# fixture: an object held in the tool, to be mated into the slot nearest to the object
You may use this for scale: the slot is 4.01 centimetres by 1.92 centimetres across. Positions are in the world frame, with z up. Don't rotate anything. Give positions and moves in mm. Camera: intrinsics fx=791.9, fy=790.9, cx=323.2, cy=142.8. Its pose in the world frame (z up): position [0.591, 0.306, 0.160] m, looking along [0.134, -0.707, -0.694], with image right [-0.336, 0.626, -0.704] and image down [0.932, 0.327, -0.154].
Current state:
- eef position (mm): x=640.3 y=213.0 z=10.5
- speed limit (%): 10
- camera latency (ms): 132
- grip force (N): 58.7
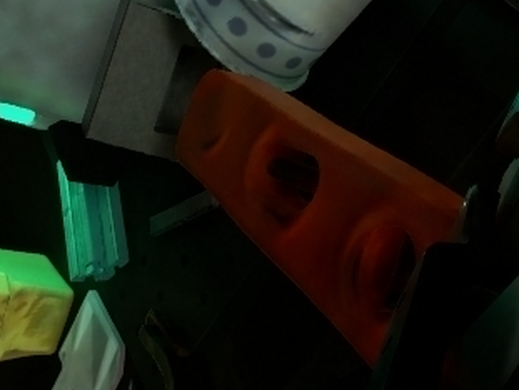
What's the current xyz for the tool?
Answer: x=640.3 y=213.0 z=10.5
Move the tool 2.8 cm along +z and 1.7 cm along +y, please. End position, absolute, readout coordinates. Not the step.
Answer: x=640.3 y=230.0 z=38.5
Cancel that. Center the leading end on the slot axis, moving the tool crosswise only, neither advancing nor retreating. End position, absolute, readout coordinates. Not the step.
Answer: x=640.4 y=213.0 z=10.4
